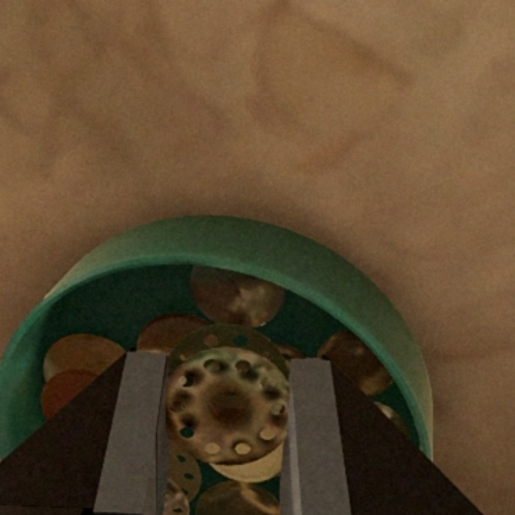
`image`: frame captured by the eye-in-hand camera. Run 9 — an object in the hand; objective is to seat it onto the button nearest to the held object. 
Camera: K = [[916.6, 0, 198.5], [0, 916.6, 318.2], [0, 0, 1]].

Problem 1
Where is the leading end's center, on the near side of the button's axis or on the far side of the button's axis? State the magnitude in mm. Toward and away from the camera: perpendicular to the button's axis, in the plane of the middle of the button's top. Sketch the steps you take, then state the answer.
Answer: Leading end at (226, 379), button at (235, 290)
Gap along the axis ≈ 23.4 mm
Pushed straight on, it lands at (252, 310)
Its miss has a component of 12.1 px to the far side
Scale that way ≈ 4.61 px/mm
Offset = 12.1 / 4.61 = 2.6 mm
=> Far side, 2.6 mm
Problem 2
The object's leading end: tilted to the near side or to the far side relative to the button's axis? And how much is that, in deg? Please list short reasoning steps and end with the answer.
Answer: If it were straight, the object would be seen about 36° from end-on
It's seen about 25° from end-on
Its tail end leans 36 - 25 = 11° to the near side, so its leading end points to the far side
=> Far side, 11°
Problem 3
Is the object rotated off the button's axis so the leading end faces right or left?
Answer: Left
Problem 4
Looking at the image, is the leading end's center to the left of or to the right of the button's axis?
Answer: Right
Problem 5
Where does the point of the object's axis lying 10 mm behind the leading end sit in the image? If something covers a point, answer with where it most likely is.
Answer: (225, 407)
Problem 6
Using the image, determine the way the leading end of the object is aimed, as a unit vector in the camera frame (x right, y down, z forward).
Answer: [0.04, -0.37, 0.93]
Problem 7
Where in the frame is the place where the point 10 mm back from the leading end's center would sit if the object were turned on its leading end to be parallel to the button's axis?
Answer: (212, 415)
